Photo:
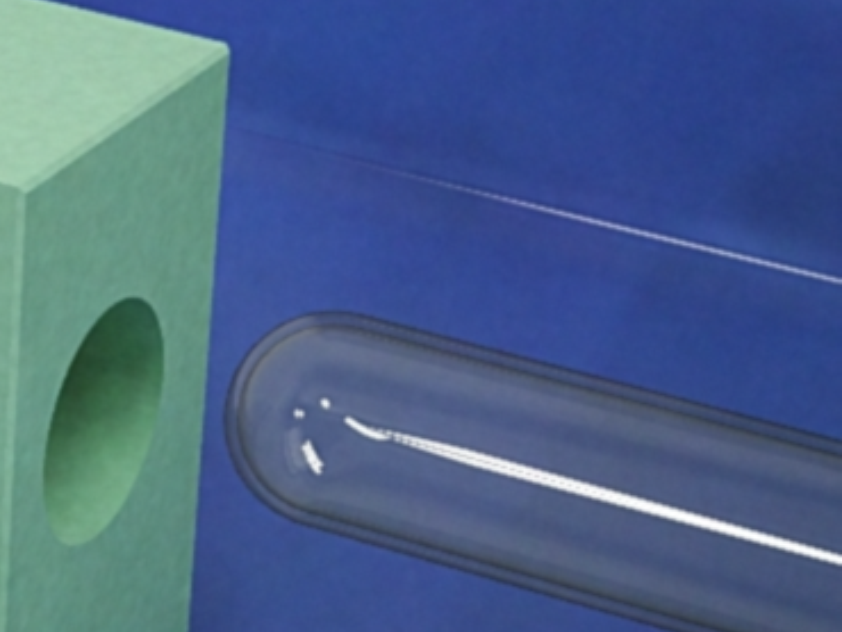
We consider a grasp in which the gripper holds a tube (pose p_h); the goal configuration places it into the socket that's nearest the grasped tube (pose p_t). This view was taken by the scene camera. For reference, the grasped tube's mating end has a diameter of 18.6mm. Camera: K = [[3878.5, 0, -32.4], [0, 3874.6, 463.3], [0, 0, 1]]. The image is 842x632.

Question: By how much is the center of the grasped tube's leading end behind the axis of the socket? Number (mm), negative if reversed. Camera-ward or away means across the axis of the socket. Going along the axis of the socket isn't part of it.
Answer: 3.7
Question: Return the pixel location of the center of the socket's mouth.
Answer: (104, 421)
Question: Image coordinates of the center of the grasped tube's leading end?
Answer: (235, 392)
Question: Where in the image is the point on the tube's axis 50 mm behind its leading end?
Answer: (792, 546)
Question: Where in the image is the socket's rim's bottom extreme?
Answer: (69, 544)
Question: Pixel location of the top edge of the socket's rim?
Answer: (140, 297)
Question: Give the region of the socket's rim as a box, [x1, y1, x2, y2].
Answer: [42, 297, 163, 545]
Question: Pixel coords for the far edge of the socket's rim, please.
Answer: (152, 434)
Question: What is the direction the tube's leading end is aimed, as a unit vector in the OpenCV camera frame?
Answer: [-0.87, -0.26, 0.42]
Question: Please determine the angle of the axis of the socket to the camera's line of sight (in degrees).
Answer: 67°
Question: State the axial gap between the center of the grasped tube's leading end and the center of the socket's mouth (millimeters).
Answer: 9.4 mm
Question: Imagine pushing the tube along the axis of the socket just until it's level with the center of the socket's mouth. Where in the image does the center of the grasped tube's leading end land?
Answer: (138, 365)
